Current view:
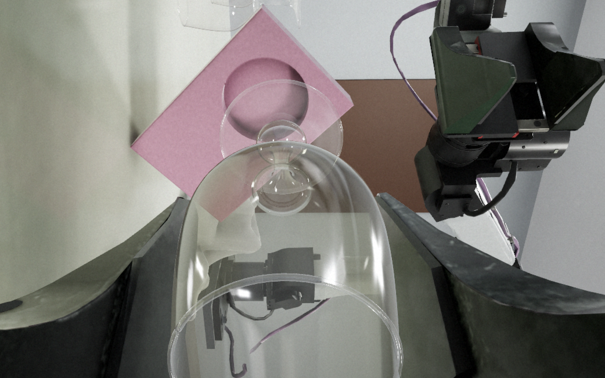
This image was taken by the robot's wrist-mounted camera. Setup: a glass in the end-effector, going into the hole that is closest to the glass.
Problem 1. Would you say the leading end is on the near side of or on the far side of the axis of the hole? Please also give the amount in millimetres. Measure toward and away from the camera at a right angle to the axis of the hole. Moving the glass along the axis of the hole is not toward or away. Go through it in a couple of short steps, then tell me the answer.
Leading end at (281, 139), hole at (265, 101)
Gap along the axis ≈ 96.7 mm
Pushed straight in, it lands at (282, 83)
Its miss has a component of 19.5 px to the near side
Scale that way ≈ 1.5 px/mm
Offset = 19.5 / 1.5 = 13.0 mm
Answer: 13.0 mm to the near side
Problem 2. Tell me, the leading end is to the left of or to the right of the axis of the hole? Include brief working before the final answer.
Leading end at (281, 139), hole at (265, 101)
Gap along the axis ≈ 96.7 mm
Pushed straight in, it lands at (282, 83)
Its miss has a component of 16.0 px right
Scale that way ≈ 1.54 px/mm
Offset = 16.0 / 1.54 = 10.4 mm
Answer: Right
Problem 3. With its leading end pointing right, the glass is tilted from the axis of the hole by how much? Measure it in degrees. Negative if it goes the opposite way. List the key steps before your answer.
Leading end at (281, 139)
50 mm back along its center line: (281, 193)
If it were straight, that would be at (279, 191)
The difference has a component of 2.2 px right
At about 2.8 px/mm, that's 2.2 / 2.8 = 0.8 mm
Its tail end leans asin(0.8 / 50) = 1° that way, so its leading end points left
Answer: -1
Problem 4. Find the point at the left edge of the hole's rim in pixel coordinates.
(221, 97)
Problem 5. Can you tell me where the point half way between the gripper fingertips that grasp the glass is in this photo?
(280, 193)
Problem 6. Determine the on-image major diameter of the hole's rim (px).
87
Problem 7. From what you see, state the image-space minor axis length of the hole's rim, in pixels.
83
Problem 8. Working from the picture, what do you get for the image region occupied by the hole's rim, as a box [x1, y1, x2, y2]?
[221, 57, 308, 141]
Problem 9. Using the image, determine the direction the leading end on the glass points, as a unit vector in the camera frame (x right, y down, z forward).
[0.00, -0.45, 0.89]
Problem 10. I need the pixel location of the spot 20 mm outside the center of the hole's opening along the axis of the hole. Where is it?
(263, 110)
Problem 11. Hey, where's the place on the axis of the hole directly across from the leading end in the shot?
(256, 162)
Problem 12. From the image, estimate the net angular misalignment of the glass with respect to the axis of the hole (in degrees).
1
